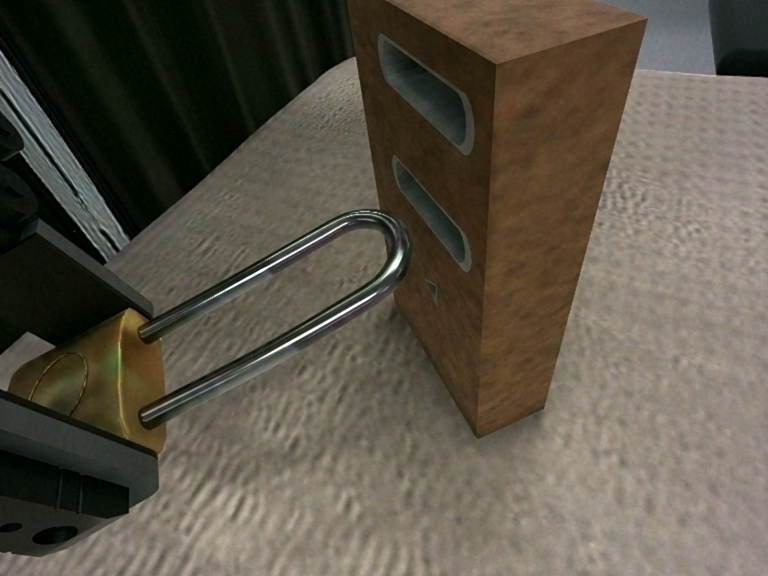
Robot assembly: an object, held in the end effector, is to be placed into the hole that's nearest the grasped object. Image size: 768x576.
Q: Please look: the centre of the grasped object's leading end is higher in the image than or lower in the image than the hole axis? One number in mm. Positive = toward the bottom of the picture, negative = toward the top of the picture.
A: 2.4
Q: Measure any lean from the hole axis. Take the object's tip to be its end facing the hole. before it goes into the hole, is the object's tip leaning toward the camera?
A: yes
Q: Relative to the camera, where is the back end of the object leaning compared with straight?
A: Away from the camera
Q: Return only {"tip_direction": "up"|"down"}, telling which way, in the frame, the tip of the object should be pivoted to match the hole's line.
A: {"tip_direction": "down"}
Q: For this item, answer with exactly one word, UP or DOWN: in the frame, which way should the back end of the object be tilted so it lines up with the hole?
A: UP
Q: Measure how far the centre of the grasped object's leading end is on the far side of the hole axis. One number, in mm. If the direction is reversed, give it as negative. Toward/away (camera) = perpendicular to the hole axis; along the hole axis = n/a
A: 0.0
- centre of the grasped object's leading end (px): (407, 227)
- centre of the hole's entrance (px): (427, 208)
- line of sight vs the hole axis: 71 degrees
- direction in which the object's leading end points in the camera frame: [0.87, -0.48, -0.01]
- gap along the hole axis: 6.0 mm
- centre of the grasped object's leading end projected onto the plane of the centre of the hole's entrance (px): (430, 218)
